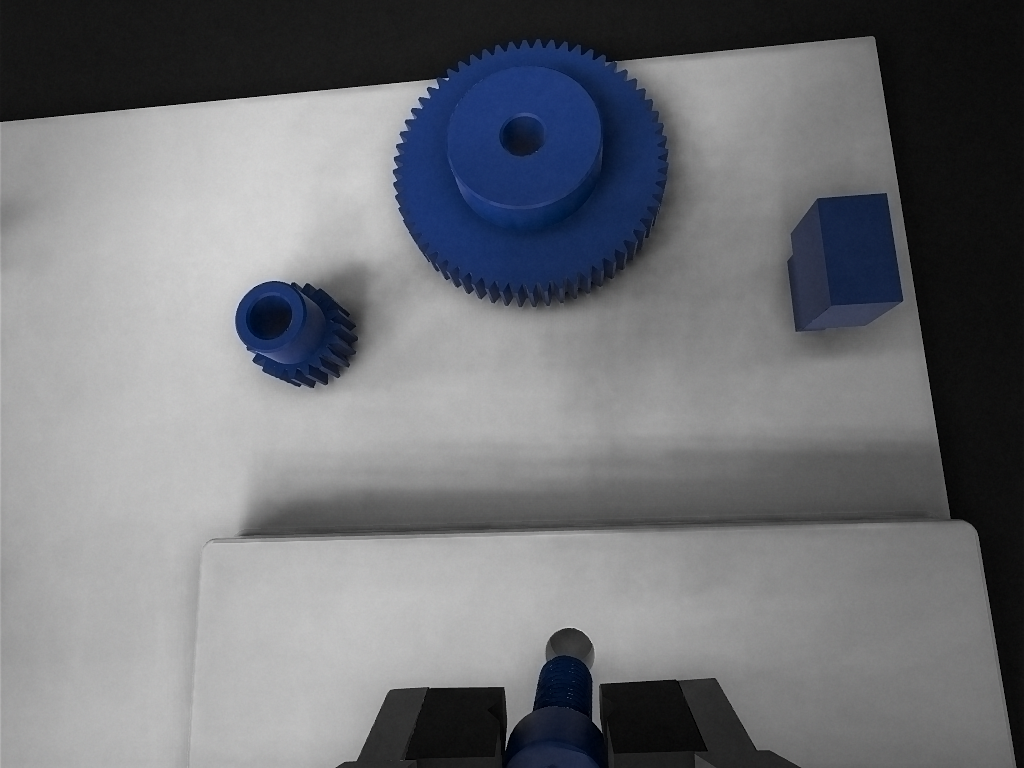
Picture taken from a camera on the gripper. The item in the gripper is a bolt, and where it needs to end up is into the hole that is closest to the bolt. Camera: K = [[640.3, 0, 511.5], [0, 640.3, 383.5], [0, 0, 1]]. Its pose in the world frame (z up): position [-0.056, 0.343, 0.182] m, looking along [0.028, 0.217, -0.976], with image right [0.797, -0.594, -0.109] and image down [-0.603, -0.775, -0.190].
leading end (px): (565, 680)
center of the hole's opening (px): (570, 653)
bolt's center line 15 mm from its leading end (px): (560, 733)
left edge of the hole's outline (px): (545, 653)
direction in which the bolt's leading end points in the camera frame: [0.13, -0.01, 0.99]
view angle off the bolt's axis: 26°
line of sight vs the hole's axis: 12°
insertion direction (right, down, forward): [0.11, 0.19, 0.98]
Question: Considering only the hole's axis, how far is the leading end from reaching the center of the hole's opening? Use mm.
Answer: Can't tell exactly when looking along the axis: about 12 to 27 mm. A side view would settle it.
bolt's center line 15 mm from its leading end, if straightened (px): (562, 710)
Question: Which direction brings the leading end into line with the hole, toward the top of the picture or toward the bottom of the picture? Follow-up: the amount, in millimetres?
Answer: 0.6 mm down
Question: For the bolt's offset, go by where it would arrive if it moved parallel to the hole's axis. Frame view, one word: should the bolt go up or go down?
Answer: down
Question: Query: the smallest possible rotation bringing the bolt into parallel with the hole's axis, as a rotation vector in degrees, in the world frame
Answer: [-9, 8, 0]
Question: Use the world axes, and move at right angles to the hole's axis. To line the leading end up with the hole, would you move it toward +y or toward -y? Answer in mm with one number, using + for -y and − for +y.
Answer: 0.6
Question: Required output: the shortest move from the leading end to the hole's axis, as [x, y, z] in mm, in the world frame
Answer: [-0.2, -0.6, 0.0]
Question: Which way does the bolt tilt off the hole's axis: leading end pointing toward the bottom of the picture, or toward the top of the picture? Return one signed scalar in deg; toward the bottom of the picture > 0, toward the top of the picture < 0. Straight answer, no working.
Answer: -12
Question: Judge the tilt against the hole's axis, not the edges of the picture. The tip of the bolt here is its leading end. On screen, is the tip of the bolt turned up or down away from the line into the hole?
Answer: up
